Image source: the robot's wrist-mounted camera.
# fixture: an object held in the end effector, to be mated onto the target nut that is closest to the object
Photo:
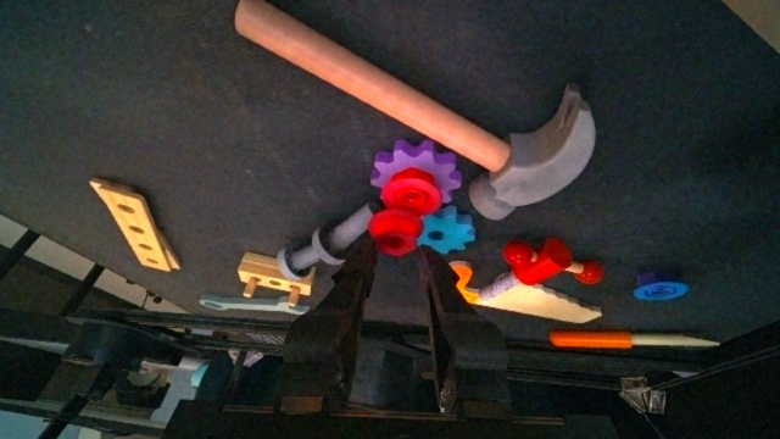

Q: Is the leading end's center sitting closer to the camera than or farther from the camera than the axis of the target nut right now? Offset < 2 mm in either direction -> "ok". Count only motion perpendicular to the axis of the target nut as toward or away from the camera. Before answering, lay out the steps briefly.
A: Leading end at (396, 226), target nut at (411, 200)
Gap along the axis ≈ 4.5 mm
Pushed straight on, it lands at (396, 220)
Its miss has a component of 22.3 px farther from the camera
Scale that way ≈ 0.99 px/mm
Offset = 22.3 / 0.99 = 22.5 mm
So: Farther
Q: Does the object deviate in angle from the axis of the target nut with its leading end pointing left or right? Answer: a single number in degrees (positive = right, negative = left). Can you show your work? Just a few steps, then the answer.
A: Leading end at (396, 226)
10 mm back along its center line: (395, 239)
If it were straight, that would be at (394, 240)
The difference has a component of 1.7 px right
At about 1.67 px/mm, that's 1.7 / 1.67 = 1.0 mm
Its rear end leans asin(1.0 / 10) = 6° that way, so its leading end points left
So: -6
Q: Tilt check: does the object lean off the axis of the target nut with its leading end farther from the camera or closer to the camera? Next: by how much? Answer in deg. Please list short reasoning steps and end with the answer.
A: Leading end at (396, 226)
10 mm back along its center line: (395, 239)
If it were straight, that would be at (394, 240)
The difference has a component of 0.9 px closer to the camera
At about 0.86 px/mm, that's 0.9 / 0.86 = 1.0 mm
Its rear end leans asin(1.0 / 10) = 6° that way, so its leading end points farther from the camera
So: 6 deg farther
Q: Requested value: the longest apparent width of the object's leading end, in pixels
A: 56
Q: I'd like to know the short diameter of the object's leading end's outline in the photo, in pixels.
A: 35
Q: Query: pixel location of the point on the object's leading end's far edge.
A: (394, 243)
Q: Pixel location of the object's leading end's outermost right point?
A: (423, 227)
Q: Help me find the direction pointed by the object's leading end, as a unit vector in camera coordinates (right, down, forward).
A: [0.02, -0.76, 0.65]
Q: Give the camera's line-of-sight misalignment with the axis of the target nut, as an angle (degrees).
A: 52
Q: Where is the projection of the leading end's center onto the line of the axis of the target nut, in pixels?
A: (411, 206)
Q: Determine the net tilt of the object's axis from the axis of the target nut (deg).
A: 8
